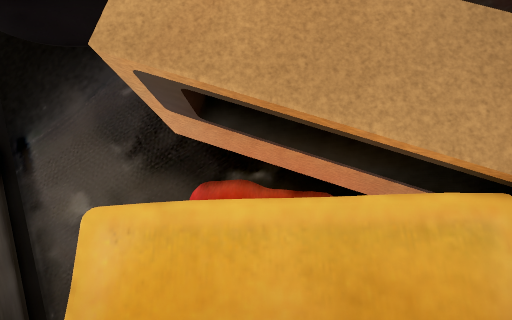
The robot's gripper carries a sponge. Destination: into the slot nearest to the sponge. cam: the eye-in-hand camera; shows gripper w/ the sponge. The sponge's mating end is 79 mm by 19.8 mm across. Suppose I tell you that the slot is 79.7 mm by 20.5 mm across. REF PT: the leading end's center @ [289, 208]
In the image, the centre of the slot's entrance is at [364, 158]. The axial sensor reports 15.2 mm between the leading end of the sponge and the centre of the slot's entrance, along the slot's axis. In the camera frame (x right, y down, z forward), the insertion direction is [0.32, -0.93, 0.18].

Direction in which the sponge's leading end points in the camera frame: [0.00, -0.92, 0.40]
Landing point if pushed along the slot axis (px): [310, 140]

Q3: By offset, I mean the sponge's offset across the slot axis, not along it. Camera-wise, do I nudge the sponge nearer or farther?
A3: farther

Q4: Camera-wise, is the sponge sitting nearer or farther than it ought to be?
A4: nearer

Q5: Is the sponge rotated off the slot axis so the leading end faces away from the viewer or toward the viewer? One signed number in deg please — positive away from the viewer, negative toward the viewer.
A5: 11

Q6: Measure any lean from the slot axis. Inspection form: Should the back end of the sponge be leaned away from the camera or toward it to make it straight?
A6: The back end should be leaned 11° away from the camera.

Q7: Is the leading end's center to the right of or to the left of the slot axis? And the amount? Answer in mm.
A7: Left, 11.7 mm

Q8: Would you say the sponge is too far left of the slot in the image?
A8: Yes

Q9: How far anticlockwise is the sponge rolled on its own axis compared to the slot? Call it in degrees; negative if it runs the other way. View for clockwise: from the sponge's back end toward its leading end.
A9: 5

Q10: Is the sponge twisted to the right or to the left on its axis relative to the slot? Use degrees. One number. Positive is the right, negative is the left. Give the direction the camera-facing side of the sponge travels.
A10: -5

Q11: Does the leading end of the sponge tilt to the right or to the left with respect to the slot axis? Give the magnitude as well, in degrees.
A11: Left, 20°

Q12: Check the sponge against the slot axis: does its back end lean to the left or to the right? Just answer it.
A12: Right
